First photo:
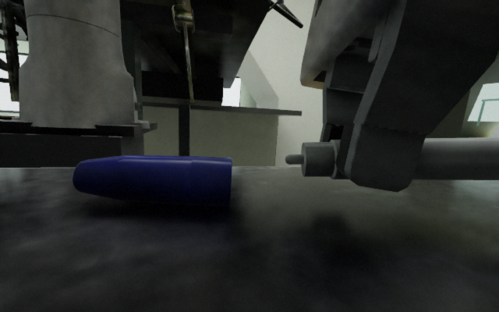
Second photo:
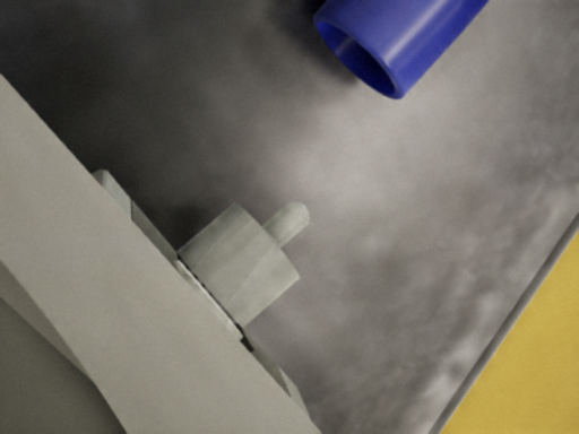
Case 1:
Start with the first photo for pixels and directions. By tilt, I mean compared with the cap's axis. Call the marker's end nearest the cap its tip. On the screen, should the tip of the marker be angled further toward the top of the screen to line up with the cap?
Yes

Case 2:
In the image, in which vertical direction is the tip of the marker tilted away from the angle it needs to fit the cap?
Down

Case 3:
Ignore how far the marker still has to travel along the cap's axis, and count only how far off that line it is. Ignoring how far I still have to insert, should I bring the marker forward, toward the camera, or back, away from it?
I should bring it forward.

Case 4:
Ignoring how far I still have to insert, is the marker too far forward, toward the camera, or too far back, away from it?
It's too far back.

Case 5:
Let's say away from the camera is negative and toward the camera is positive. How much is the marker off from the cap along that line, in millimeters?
-4.0 mm

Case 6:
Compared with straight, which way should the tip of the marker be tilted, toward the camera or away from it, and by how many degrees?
Toward the camera, 11°

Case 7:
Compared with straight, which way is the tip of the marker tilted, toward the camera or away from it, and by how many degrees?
Away from the camera, 11°

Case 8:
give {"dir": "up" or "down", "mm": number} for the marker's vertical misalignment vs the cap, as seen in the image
{"dir": "up", "mm": 9.6}

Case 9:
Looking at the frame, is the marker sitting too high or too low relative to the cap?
Too high

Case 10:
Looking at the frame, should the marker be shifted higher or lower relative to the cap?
Lower
